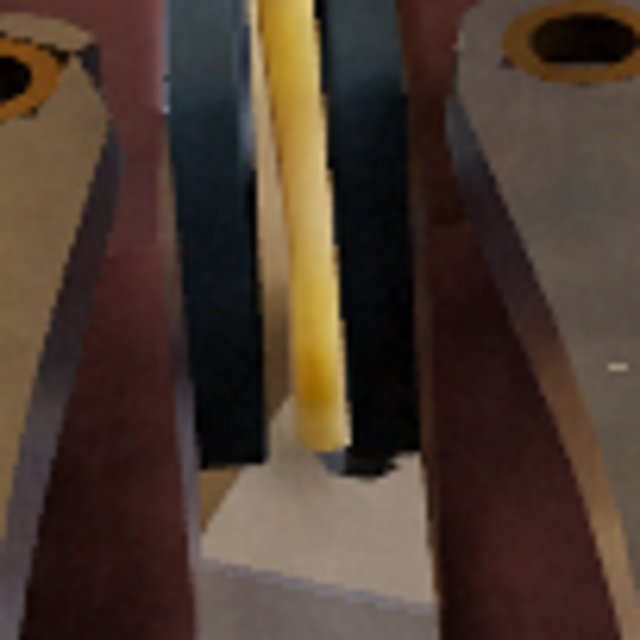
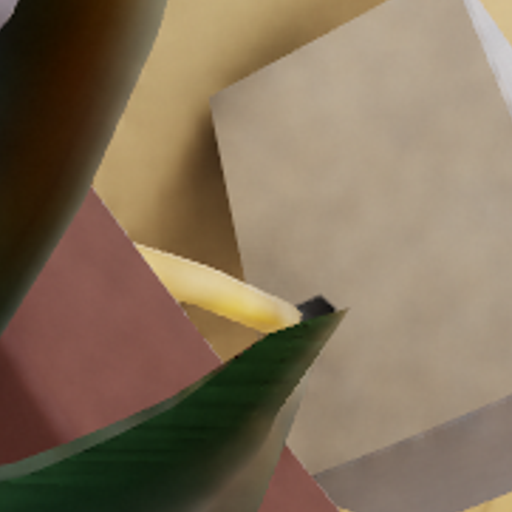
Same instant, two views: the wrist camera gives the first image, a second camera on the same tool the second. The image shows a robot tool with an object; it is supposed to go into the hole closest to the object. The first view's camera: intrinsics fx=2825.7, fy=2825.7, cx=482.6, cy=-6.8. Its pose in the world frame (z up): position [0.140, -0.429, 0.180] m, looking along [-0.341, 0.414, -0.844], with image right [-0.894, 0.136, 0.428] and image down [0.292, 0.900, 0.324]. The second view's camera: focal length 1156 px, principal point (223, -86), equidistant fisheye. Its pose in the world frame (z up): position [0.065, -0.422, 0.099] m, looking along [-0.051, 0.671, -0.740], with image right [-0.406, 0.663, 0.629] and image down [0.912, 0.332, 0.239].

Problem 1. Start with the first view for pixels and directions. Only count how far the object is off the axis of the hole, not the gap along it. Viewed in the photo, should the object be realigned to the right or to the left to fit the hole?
Right
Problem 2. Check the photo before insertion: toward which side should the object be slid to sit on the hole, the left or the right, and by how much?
The right, 2.5 mm
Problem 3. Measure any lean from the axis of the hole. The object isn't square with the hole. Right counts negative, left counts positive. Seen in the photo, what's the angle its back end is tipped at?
8°
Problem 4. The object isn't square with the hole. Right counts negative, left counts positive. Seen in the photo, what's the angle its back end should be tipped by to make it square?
-8°
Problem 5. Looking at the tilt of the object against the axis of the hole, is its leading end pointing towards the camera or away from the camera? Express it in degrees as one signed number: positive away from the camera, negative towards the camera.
0
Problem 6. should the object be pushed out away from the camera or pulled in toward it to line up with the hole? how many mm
pulled in toward the camera, 1.4 mm
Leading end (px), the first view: (322, 442)
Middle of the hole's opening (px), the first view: (358, 461)
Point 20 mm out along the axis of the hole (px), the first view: (390, 177)
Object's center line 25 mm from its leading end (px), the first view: (306, 83)
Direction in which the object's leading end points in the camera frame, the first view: [0.02, 0.95, 0.31]
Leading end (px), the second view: (287, 321)
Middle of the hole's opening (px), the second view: (313, 320)
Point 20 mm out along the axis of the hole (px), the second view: (208, 250)
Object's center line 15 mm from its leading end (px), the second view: (193, 283)
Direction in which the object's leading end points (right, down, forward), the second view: [0.63, 0.48, 0.61]
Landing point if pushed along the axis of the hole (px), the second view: (288, 323)
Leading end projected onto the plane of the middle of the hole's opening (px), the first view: (321, 447)
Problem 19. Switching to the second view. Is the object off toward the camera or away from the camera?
away from the camera
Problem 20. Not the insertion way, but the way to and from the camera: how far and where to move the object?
2.4 mm closer to the camera
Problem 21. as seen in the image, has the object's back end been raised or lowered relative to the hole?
it's been lowered.
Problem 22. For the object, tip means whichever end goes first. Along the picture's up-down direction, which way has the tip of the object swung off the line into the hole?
Upward
